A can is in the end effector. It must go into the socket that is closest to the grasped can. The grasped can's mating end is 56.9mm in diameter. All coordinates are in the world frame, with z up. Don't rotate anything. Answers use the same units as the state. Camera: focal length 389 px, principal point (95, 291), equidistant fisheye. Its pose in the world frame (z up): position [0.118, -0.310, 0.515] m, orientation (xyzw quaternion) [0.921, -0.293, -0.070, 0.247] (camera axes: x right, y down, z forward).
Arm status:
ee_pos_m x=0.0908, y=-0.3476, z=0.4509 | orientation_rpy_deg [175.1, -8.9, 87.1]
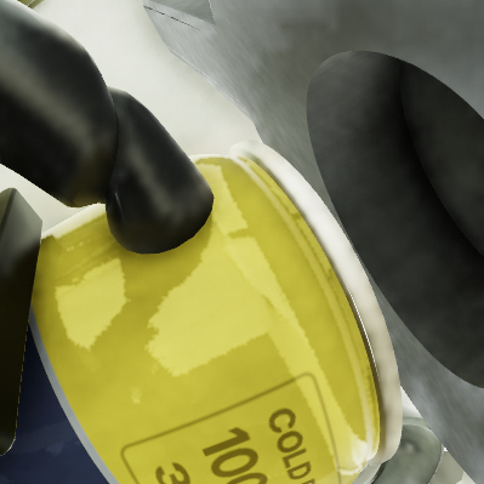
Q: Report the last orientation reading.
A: [175.1, -8.9, 87.1]
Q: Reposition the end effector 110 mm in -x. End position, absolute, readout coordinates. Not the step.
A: x=-0.0192, y=-0.3476, z=0.4509
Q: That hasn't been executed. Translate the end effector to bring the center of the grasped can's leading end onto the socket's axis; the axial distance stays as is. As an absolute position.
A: x=0.0908, y=-0.3466, z=0.4513
